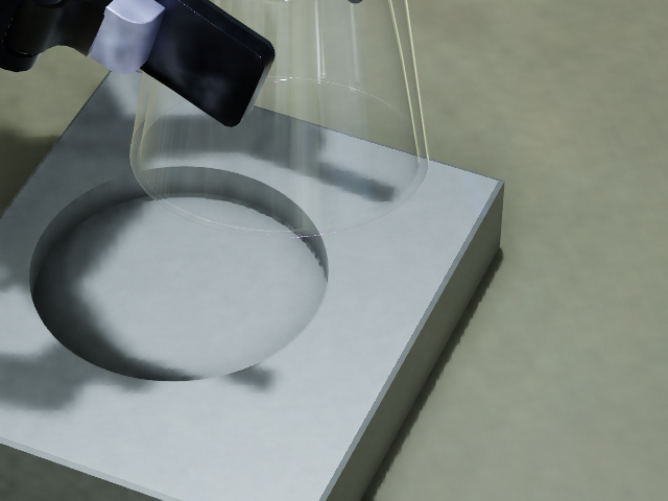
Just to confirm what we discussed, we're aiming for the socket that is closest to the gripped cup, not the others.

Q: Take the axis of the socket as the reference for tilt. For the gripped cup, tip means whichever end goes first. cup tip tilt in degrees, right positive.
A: -1.5

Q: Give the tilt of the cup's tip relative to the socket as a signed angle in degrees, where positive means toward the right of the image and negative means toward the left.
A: -1.5°

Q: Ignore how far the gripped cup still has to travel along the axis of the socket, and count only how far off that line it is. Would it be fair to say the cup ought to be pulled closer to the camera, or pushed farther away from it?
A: pulled

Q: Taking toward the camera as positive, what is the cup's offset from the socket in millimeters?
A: -5.9 mm

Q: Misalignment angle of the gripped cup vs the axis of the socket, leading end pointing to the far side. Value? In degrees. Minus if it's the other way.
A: -11.0

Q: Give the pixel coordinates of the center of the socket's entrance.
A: (179, 269)

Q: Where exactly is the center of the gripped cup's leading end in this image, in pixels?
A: (279, 155)

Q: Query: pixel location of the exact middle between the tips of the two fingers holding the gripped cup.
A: (341, 45)

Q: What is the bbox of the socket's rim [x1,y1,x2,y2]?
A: [29, 166, 328, 381]

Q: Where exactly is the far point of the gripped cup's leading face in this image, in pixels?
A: (273, 79)

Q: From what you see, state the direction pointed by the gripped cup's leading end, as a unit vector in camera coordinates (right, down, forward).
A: [-0.02, 0.82, 0.57]

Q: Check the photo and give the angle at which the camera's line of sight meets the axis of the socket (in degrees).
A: 44.1

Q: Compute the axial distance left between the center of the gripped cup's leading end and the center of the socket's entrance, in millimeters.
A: 34.3

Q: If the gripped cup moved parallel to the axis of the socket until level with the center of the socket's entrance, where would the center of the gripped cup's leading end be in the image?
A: (281, 249)

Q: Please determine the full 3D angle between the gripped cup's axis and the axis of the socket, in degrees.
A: 11.1
